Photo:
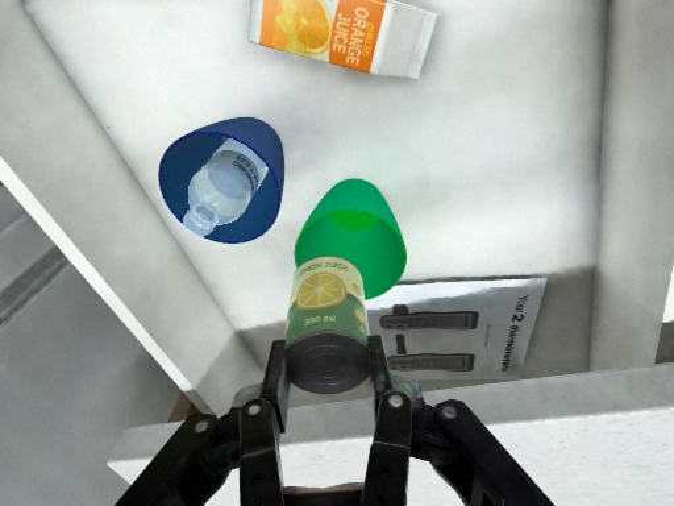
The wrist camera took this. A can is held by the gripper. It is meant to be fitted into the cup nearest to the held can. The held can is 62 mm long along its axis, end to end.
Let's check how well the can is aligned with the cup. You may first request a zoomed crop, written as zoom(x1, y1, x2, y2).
zoom(220, 160, 480, 420)
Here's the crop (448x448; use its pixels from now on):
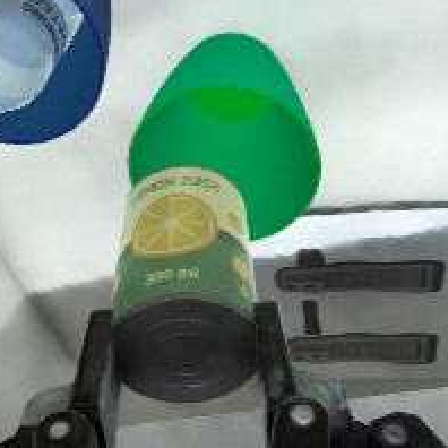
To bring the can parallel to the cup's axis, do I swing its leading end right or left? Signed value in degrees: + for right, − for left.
5.8
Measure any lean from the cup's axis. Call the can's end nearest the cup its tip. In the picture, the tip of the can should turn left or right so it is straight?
right
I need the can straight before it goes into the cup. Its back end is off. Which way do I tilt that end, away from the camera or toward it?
Away from the camera.
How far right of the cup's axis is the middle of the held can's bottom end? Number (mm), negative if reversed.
-13
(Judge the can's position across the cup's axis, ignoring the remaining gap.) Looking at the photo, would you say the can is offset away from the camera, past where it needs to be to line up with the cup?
No
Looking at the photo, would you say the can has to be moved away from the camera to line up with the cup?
Yes
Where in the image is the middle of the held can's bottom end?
(184, 212)
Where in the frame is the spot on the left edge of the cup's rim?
(130, 160)
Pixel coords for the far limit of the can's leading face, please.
(179, 257)
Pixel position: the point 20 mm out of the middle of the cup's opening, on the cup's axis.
(220, 203)
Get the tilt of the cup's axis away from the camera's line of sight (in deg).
36.1
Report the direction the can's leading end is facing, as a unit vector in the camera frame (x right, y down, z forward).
[-0.02, -0.56, 0.83]
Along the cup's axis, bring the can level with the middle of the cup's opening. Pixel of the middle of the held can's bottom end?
(193, 153)
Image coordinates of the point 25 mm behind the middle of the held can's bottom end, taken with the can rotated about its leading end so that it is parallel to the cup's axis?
(176, 262)
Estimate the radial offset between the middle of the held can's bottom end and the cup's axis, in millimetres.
15
